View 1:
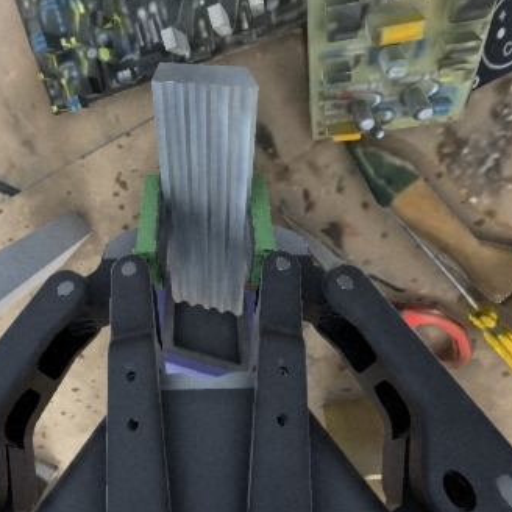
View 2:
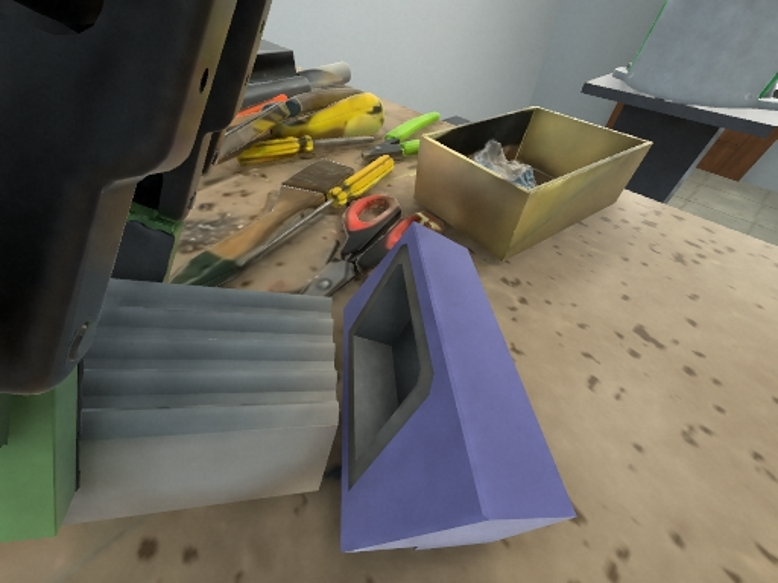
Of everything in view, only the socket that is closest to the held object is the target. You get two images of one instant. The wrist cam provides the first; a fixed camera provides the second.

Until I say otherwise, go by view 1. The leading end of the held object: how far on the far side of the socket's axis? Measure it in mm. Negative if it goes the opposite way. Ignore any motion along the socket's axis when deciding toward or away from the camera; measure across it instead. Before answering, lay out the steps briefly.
View 1: leading end at [205, 284], socket at [205, 322]
View 2: leading end at [325, 387], socket at [380, 352]
Let g be the gap along the axis, d the offset away from view 1's camera, and s the offset to the right in view 1
s ≈ -0.3 mm
In view 1 it looks 17.7 mm out along the axis: 0.32 g + 0.95 d = 17.7
In view 2 it looks 12.0 mm out along the axis: 0.88 g + 0.31 d + 0.37 s = 12.0
Solving: g = 8.2 mm, d = 15.9 mm
Answer: 15.9

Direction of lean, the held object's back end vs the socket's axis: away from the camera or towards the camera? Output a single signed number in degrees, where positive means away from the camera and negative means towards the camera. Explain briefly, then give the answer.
If it were straight, the held object would be seen about 24° from end-on
It's seen about 39° from end-on
Its back end leans 39 - 24 = 15° away from the camera, so its leading end points towards the camera
Answer: 15

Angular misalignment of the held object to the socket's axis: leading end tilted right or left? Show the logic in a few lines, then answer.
Leading end at [205, 284]
50 mm back along its center line: [204, 209]
If it were straight, that would be at [206, 231]
The difference has a component of 3.2 px left
At about 2.32 px/mm, that's 3.2 / 2.32 = 1.4 mm
Its back end leans asin(1.4 / 50) = 2° that way, so its leading end points right
Answer: Right
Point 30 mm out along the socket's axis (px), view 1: [205, 297]
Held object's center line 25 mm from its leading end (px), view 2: [220, 388]
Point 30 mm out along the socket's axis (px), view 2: [261, 321]
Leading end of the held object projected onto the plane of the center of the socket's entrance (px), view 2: [352, 391]
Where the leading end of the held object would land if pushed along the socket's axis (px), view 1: [205, 291]
